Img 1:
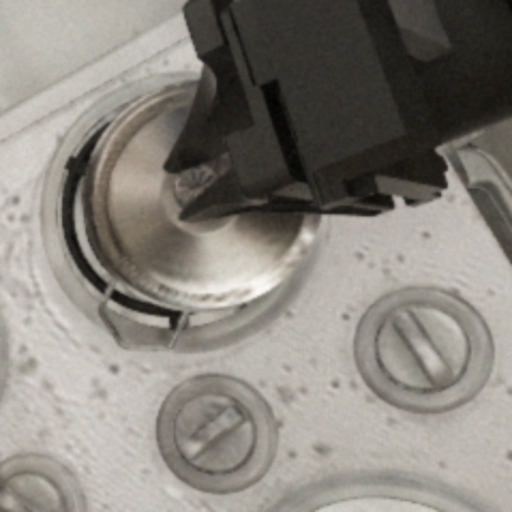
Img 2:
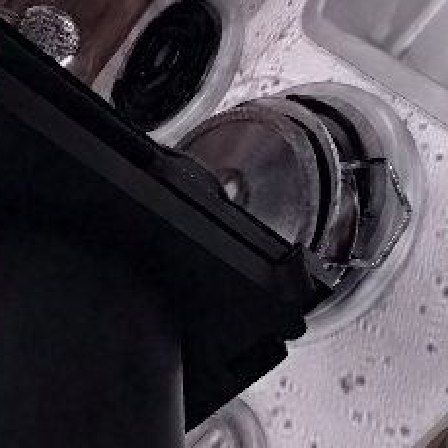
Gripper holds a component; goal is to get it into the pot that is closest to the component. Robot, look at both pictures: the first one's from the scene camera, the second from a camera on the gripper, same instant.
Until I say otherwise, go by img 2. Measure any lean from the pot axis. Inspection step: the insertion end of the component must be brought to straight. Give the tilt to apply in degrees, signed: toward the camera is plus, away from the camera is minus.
3.3°
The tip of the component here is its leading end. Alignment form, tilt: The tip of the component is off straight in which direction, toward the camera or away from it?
The tip is off straight by 3.3° away from the camera.
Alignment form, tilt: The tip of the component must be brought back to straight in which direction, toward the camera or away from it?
The tip must be brought back 3.3° toward the camera.
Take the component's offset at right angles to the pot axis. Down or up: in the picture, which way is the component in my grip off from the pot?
down
